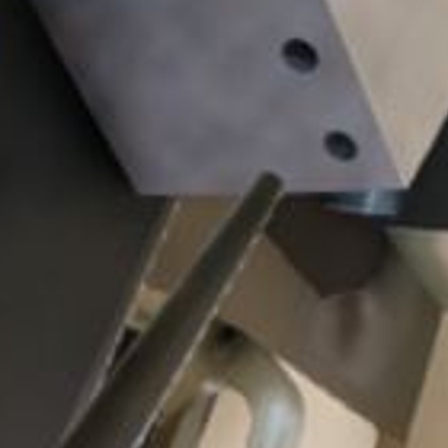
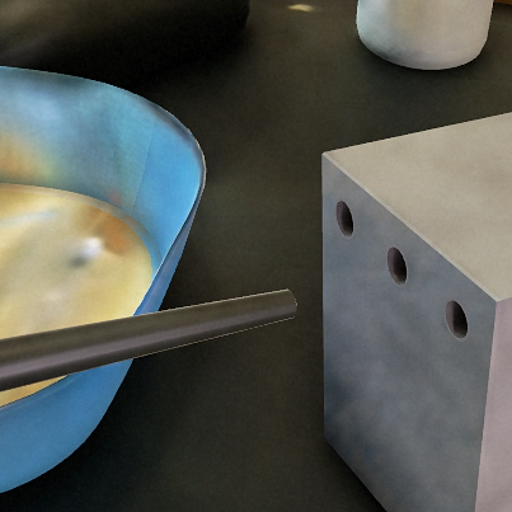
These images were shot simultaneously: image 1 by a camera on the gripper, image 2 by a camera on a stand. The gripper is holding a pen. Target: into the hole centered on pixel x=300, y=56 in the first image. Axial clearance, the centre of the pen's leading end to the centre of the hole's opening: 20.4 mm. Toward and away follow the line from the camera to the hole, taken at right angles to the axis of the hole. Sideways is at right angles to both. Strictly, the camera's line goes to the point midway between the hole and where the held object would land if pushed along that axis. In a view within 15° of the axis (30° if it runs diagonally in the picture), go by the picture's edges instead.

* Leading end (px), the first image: (272, 178)
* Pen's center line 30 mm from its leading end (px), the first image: (158, 355)
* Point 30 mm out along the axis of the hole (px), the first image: (187, 183)
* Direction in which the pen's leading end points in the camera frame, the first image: [0.35, -0.51, 0.79]
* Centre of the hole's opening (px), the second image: (396, 266)
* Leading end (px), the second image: (296, 302)
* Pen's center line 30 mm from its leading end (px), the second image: (76, 349)
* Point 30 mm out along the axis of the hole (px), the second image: (211, 318)
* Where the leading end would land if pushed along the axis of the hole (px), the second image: (422, 266)
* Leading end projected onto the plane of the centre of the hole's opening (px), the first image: (338, 93)
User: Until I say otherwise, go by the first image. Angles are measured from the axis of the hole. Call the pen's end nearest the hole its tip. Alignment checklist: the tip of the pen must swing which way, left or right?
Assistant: right
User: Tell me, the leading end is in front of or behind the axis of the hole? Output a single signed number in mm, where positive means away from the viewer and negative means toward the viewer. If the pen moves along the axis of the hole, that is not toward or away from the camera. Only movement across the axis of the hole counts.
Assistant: +0.9
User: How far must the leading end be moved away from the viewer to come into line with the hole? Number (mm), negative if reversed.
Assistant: -0.9
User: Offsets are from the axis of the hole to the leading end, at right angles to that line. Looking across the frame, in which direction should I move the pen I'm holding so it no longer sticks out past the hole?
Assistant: To the left.
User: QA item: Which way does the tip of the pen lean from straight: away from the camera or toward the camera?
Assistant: The tip leans 4° away from the camera.
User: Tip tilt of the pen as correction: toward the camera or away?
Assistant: As correction, the tip should be tilted 4° toward the camera.
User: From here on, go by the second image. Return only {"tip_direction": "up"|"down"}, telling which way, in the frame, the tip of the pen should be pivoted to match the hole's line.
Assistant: {"tip_direction": "up"}
